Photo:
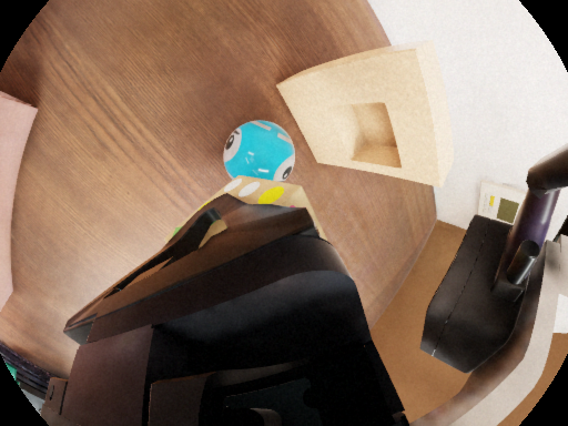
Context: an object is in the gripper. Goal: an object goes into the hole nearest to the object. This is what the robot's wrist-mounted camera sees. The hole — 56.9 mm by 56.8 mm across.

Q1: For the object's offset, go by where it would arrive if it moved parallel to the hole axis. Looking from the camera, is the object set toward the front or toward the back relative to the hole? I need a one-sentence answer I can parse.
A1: It is set toward the front.
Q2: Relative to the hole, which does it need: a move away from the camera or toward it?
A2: away
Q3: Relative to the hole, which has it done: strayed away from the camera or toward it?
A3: toward
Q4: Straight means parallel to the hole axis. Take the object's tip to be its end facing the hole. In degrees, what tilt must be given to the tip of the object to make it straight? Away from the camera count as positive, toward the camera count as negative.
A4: -6°
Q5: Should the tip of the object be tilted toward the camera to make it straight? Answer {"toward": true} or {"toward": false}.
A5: {"toward": true}
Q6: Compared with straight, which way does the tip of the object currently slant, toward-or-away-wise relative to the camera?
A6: Away from the camera
